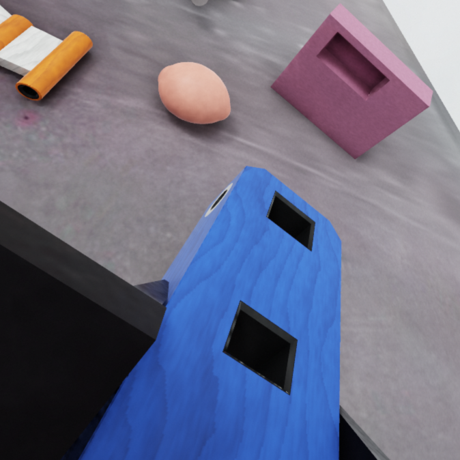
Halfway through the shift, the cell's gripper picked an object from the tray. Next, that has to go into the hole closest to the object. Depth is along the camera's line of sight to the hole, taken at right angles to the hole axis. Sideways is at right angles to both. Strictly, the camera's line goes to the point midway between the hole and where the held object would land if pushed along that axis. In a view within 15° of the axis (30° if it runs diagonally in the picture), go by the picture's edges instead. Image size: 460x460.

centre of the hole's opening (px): [352, 68]
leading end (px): [279, 213]
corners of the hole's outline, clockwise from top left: [337, 31], [390, 80], [365, 101], [316, 56]
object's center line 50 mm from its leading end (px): [253, 297]
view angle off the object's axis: 36°
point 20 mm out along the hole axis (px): [345, 79]
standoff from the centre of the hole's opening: 165.4 mm
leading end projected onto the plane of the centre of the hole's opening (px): [365, 62]
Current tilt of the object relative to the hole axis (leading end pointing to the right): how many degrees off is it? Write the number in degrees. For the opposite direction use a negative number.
-7
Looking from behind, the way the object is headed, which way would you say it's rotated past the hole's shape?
Clockwise.
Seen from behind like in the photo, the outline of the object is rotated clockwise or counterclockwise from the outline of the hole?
clockwise
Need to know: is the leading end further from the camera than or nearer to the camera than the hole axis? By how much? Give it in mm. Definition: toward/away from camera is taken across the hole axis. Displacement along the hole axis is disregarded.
nearer, 11.0 mm
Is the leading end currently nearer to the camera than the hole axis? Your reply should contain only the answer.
yes
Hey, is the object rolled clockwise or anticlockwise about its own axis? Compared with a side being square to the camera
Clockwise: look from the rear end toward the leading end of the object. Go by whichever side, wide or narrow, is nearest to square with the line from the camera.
clockwise
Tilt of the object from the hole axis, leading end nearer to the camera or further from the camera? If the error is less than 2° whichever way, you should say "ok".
further
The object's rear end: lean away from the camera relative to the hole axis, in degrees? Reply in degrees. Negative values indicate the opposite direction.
-22
